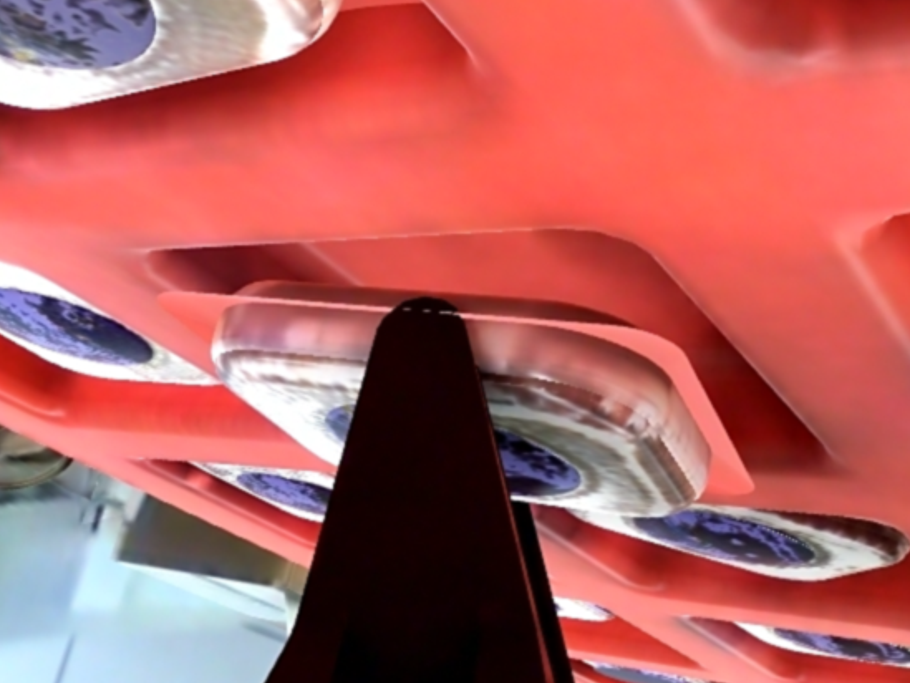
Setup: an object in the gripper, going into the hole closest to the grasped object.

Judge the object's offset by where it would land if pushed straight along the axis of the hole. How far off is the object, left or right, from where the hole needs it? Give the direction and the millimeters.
2 mm left
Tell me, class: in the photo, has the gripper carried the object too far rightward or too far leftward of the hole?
It has carried it too far leftward.
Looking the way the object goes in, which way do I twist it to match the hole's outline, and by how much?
Counterclockwise, 11°
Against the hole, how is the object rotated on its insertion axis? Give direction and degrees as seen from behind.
Clockwise 11°
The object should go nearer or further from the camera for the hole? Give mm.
Further, 4 mm.
